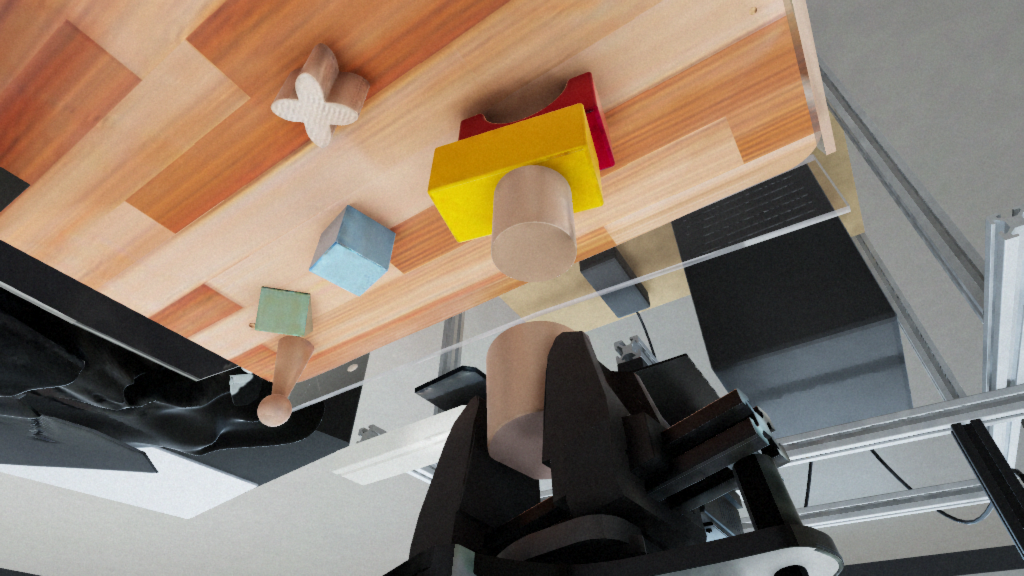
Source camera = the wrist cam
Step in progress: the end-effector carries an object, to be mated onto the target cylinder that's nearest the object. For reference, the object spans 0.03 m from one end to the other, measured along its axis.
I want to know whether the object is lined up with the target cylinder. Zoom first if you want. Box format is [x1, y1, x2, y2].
[360, 190, 670, 500]
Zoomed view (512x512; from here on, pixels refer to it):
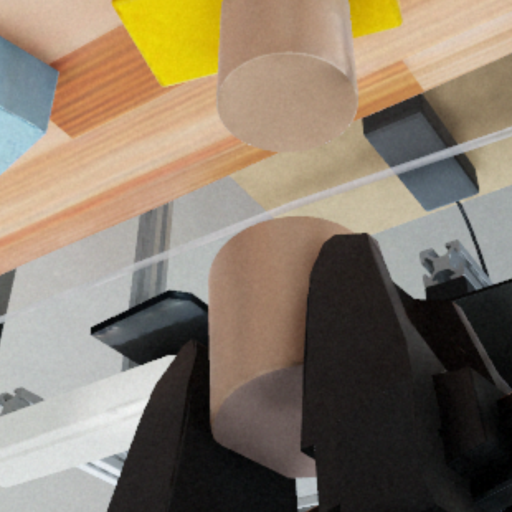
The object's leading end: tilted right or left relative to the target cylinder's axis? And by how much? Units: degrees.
left, 4°
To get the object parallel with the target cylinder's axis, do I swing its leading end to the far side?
no
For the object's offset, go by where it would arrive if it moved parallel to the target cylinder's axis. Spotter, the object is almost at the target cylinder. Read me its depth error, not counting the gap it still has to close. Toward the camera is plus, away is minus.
-3.1 mm
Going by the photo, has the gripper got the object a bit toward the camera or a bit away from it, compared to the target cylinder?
A bit away from the camera, 3.1 mm.
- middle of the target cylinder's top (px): x=287, y=106
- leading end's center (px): x=291, y=275
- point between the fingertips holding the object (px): x=299, y=329
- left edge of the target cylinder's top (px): x=215, y=108
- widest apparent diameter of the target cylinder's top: 143 px
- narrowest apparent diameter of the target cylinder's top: 100 px
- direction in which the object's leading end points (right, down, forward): [-0.05, -0.62, 0.78]
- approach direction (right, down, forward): [0.01, -0.75, 0.66]
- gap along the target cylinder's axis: 38.4 mm
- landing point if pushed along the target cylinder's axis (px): x=287, y=117
